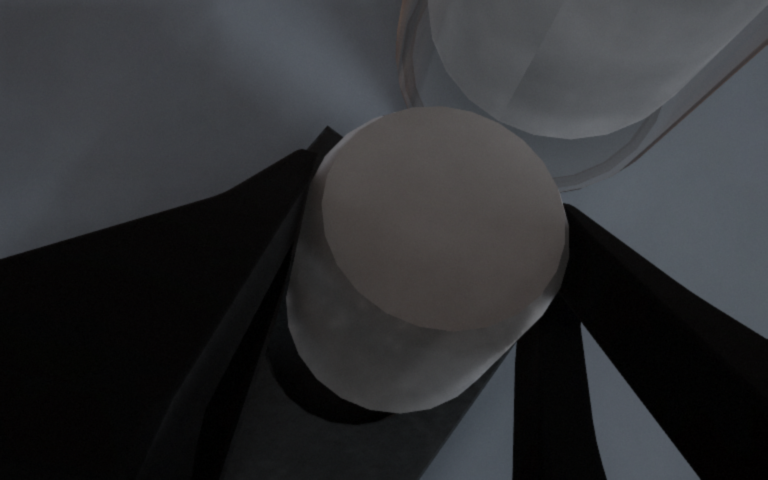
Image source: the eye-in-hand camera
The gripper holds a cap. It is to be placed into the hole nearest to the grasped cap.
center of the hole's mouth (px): x=360, y=321
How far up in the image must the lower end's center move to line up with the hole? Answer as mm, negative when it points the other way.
1.8
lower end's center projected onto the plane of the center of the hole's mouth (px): x=380, y=330
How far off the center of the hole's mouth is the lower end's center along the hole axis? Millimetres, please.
Unclear when looking along the axis: roughly 27 to 43 mm. A side view would help.
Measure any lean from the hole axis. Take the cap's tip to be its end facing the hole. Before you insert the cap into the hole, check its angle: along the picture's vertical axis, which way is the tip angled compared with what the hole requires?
Down
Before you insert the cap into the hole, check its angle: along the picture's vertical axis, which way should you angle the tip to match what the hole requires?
Up
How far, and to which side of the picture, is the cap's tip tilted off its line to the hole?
7° to the left
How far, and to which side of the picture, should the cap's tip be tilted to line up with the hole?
7° to the right
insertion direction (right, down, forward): [-0.08, 0.25, 0.97]
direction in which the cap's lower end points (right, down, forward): [-0.19, 0.46, 0.87]
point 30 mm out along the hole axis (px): x=369, y=297
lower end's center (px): x=398, y=299
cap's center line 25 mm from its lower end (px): x=438, y=227
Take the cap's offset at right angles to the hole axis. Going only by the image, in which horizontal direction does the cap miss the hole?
Rightward
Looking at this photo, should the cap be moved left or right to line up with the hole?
It should be moved left.
